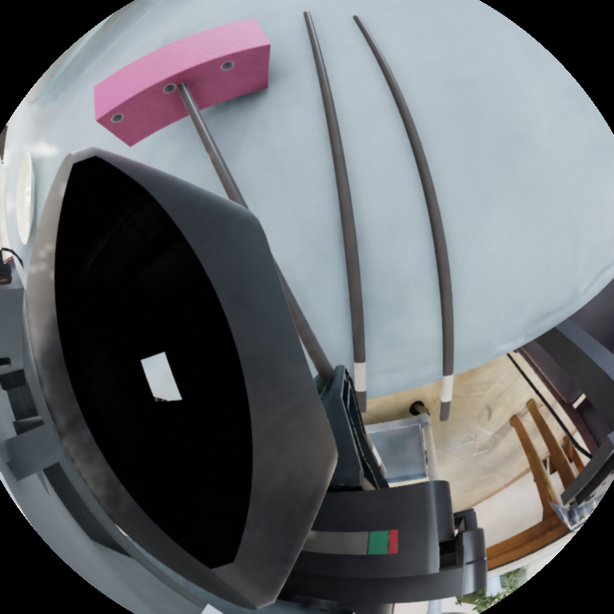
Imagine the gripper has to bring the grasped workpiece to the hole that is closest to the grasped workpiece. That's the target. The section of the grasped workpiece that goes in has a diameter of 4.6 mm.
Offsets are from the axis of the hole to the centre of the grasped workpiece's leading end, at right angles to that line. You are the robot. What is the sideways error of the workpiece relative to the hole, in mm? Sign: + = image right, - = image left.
+5.6 mm

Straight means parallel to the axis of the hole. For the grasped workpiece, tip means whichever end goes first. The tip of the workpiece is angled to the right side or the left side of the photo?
It is angled to the left side.

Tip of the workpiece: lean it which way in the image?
Right

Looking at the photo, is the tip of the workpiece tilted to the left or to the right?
To the left.

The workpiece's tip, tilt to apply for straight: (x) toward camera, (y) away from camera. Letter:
y

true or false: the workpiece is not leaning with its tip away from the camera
true

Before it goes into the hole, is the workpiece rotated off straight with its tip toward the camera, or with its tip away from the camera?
It's rotated with its tip toward the camera.
